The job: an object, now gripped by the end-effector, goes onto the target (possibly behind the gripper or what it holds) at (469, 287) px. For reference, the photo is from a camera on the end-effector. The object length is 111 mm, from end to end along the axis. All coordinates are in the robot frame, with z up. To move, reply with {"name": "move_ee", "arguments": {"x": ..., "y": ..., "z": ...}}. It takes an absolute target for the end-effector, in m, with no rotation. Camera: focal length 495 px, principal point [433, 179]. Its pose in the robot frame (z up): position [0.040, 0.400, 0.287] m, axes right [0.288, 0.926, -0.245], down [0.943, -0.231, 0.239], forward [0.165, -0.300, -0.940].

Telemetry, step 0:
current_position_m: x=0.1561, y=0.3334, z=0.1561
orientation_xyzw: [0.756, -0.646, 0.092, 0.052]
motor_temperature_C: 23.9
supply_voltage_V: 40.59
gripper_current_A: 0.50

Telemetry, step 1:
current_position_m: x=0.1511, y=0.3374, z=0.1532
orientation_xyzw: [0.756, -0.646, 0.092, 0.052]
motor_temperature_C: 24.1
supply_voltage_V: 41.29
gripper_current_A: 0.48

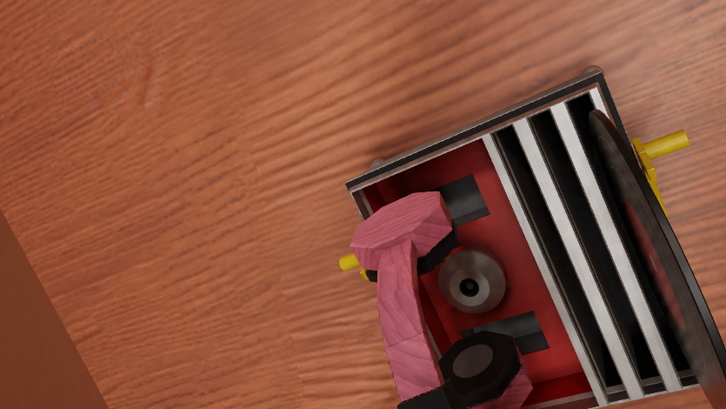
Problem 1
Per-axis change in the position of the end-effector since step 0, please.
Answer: x=-0.0050, y=0.0040, z=-0.0029
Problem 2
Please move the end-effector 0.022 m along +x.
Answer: {"name": "move_ee", "arguments": {"x": 0.1731, "y": 0.3374, "z": 0.1532}}
